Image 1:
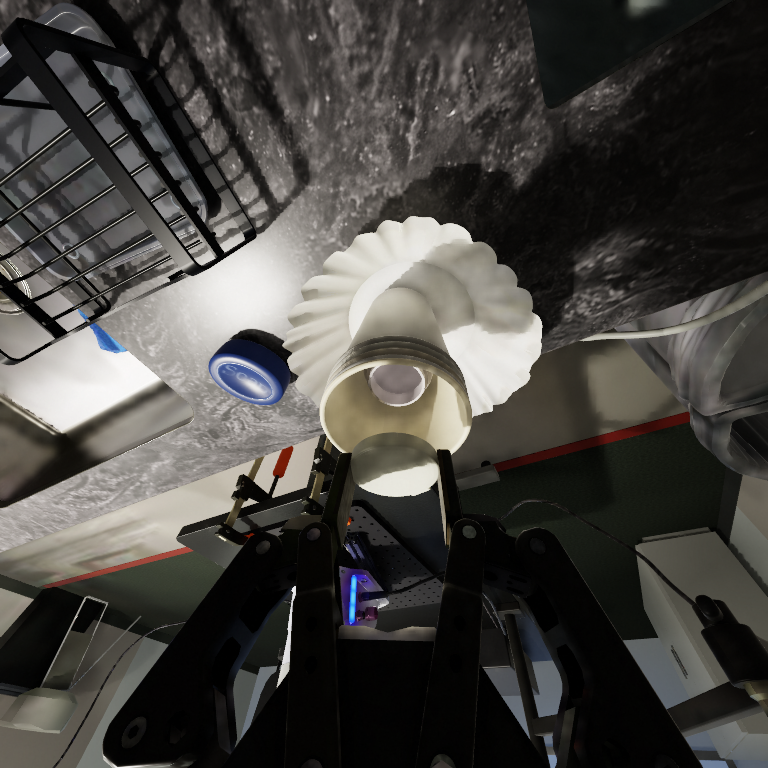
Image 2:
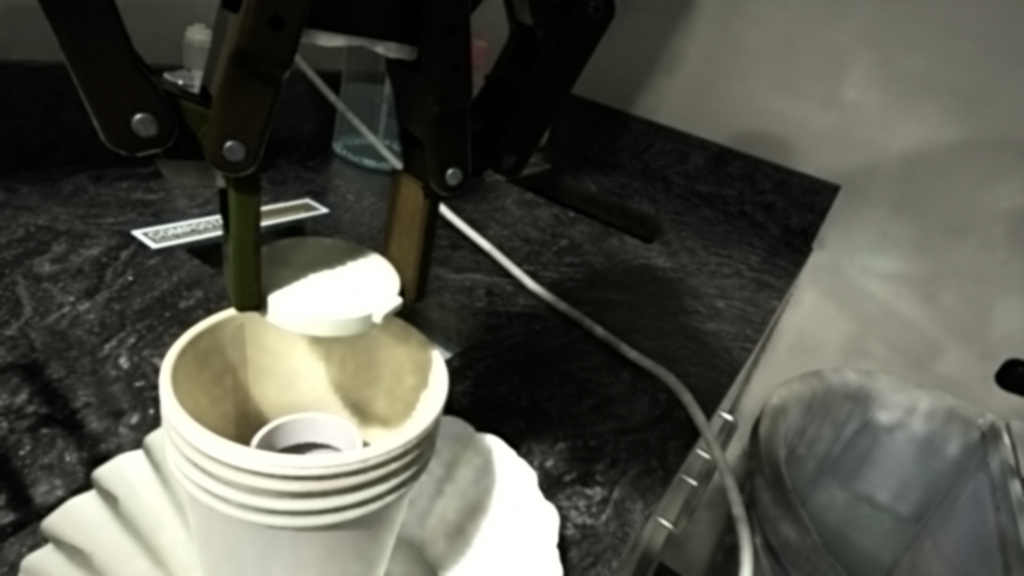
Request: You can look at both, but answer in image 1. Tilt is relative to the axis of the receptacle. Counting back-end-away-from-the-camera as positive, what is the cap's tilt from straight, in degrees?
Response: 3 degrees
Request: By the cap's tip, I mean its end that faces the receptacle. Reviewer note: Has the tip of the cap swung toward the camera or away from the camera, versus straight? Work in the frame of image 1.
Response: The tip has swung 3° toward the camera.
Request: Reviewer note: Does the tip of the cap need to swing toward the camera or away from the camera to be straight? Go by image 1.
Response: The tip needs to swing 3° away from the camera.
